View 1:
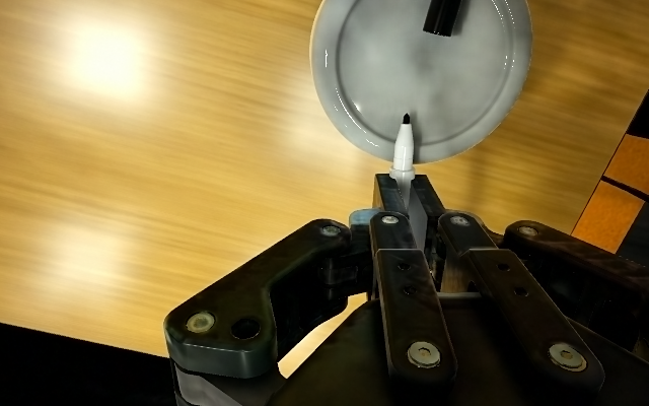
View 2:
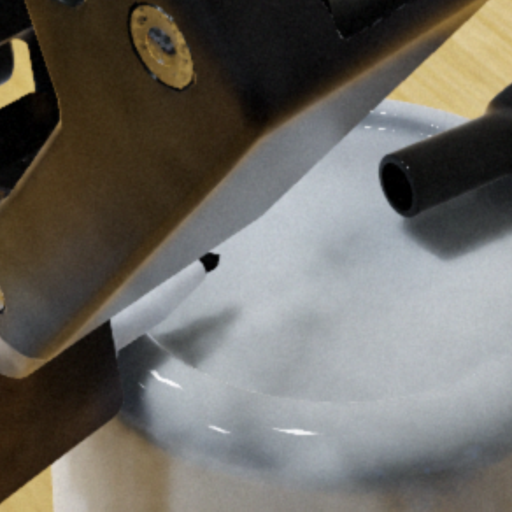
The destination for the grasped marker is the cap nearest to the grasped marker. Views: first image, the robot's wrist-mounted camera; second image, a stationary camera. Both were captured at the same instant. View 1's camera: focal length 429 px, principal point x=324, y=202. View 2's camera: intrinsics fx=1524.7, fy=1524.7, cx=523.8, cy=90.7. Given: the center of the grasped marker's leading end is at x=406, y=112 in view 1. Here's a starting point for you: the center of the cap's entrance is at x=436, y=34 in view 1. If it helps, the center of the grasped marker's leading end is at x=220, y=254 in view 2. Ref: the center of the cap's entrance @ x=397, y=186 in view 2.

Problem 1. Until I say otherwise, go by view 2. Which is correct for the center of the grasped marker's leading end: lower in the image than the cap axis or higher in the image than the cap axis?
higher

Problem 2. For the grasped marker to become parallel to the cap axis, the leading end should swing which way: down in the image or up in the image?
down

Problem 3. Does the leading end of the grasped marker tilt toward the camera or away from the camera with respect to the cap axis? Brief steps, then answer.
If it were straight, the grasped marker would be seen about 68° from end-on
It's seen about 59° from end-on
Its rear end leans 68 - 59 = 9° toward the camera, so its leading end points away from the camera
So: away

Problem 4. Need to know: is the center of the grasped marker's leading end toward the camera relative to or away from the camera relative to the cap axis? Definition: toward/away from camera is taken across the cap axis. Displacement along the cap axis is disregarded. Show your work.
View 2: leading end at x=220, y=254, cap at x=397, y=186
View 1: leading end at x=406, y=112, cap at x=436, y=34
Let g be the gap along the axis, d the offset away from view 2's camera, and s the offset downward in view 2
s ≈ -0.9 mm
In view 2 it looks 25.4 mm out along the axis: 0.87 g + 0.49 d = 25.4
In view 1 it looks -2.3 mm across the axis (right is positive): -0.86 d + 0.51 s = -2.3
Solving: g = 28.0 mm, d = 2.1 mm
So: away
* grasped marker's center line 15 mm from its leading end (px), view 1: x=403, y=152
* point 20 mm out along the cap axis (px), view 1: x=419, y=92
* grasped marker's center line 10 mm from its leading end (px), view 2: x=162, y=290
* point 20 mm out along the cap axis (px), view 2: x=278, y=237
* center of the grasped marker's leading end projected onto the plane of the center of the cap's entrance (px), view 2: x=388, y=184
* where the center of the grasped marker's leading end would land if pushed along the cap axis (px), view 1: x=429, y=32

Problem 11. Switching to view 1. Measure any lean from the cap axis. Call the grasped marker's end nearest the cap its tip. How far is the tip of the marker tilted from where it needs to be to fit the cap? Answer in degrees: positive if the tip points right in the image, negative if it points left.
-11°

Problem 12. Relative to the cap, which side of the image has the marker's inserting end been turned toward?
Left
